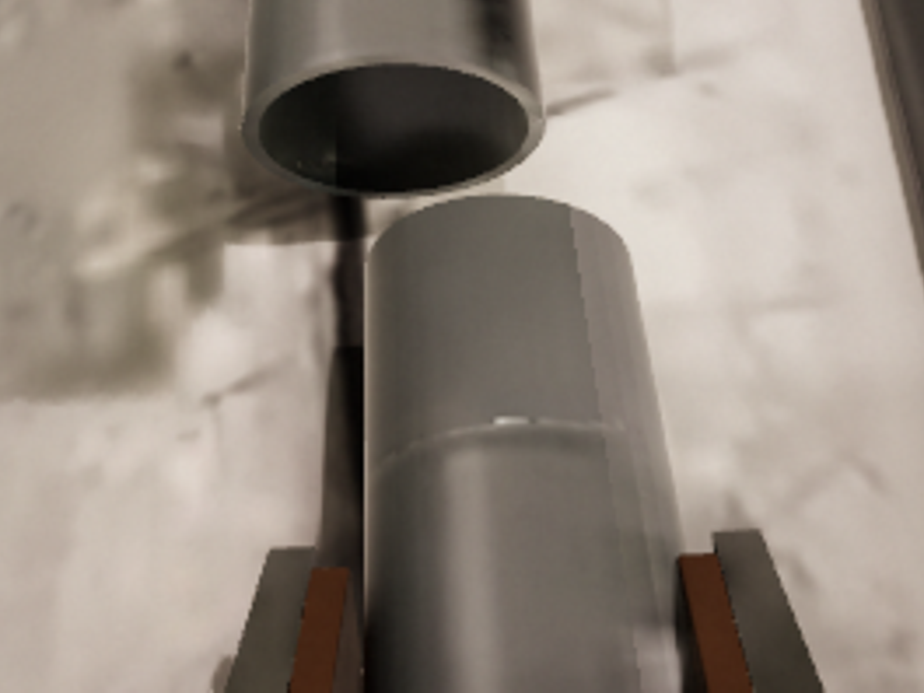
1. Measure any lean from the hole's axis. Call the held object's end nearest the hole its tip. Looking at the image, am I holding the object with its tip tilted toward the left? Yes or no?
No
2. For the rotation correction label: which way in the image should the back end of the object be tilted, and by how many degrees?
Right, 2°
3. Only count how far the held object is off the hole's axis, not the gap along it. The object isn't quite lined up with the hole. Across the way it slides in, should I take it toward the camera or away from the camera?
toward
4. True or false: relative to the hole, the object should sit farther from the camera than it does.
False
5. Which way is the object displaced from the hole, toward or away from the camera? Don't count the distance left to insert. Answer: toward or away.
away
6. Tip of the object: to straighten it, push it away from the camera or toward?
Toward
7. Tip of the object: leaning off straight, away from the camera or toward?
Away
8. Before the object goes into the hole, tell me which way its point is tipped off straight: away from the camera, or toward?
Away
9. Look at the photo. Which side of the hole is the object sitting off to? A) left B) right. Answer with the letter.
B
